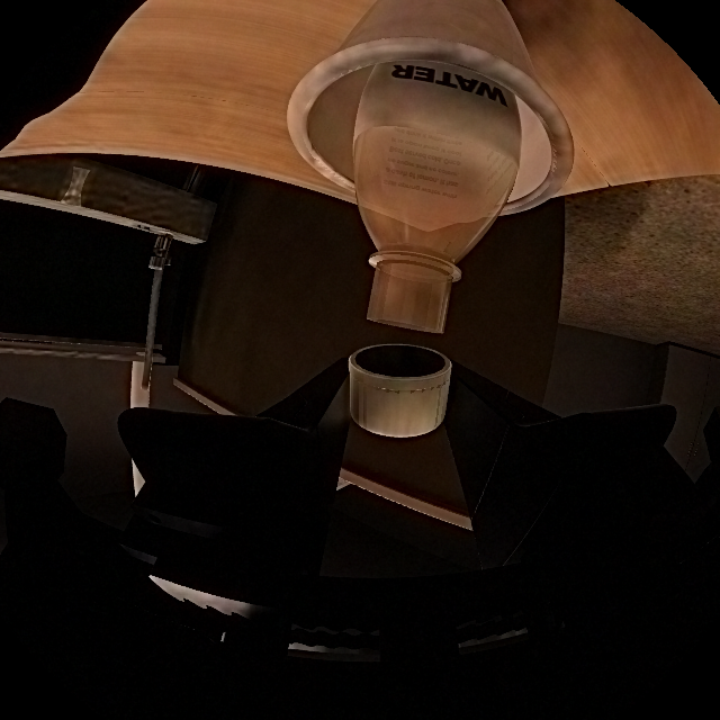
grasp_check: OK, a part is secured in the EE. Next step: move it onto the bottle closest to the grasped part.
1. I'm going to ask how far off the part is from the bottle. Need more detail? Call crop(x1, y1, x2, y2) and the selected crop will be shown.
crop(330, 280, 510, 460)
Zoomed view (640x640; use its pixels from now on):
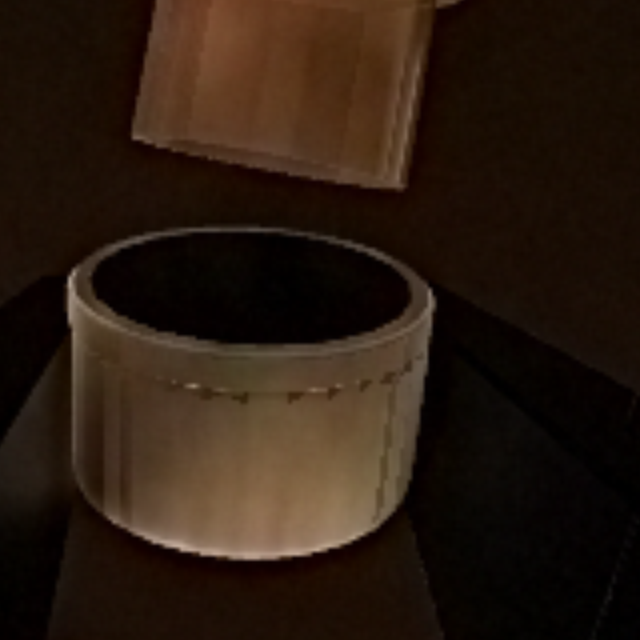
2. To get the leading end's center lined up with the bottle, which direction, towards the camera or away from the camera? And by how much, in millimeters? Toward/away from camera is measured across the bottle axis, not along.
Can't tell exactly from this view: probably between 4.0 mm towards and 18.0 mm away. I'd look again from closer, or from another side.
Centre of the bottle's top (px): (268, 163)
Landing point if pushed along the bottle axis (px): (273, 163)
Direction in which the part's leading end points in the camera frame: [0.00, -0.94, -0.35]
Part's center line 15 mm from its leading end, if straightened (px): (218, 444)
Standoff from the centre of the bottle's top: 10.4 mm
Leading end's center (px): (251, 280)
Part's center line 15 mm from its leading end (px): (243, 430)
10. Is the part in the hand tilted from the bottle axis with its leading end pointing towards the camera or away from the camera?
Towards
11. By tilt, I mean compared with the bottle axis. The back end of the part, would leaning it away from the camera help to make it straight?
No
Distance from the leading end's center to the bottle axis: 0.8 mm
